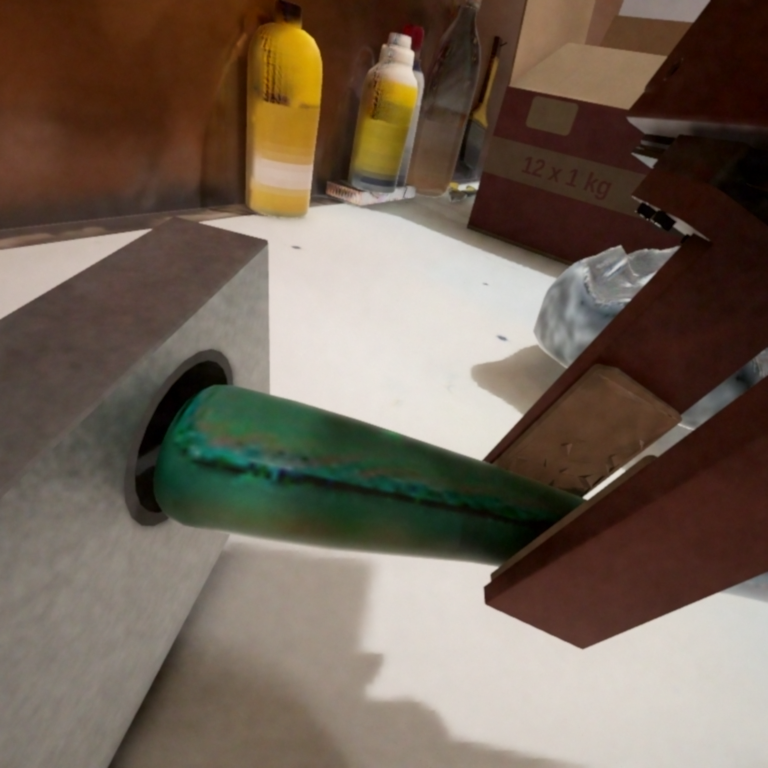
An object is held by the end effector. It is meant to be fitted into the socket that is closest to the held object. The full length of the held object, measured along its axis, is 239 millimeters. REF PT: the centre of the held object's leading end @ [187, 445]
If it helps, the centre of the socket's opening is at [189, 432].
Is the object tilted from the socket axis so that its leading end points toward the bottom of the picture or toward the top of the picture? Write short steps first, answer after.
Leading end at [187, 445]
50 mm back along its center line: [412, 496]
If it were straight, that would be at [411, 507]
The difference has a component of 11.3 px toward the top of the picture
At about 4.83 px/mm, that's 11.3 / 4.83 = 2.3 mm
Its rear end leans asin(2.3 / 50) = 3° that way, so its leading end points toward the bottom of the picture
Final answer: down
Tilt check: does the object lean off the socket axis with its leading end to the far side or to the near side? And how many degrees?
2° to the near side
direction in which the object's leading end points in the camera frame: [-0.98, -0.22, 0.00]
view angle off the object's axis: 68°
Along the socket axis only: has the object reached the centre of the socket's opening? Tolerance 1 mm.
yes
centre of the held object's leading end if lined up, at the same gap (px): [191, 433]
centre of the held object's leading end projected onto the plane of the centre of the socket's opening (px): [185, 445]
